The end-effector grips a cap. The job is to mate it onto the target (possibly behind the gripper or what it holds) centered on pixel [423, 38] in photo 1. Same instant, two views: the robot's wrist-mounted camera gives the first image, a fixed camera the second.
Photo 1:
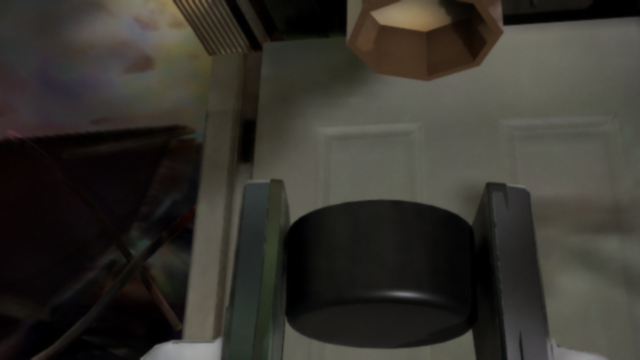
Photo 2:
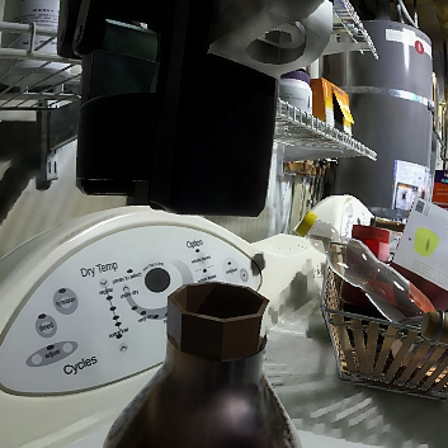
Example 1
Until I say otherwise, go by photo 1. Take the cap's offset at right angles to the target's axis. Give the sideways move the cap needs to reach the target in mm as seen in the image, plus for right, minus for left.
+7.8 mm
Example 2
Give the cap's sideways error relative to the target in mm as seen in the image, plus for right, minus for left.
-7.8 mm
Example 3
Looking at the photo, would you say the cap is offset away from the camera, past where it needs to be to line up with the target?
Yes
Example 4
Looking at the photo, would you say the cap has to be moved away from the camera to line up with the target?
No
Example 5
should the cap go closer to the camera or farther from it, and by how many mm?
closer to the camera, 15.6 mm
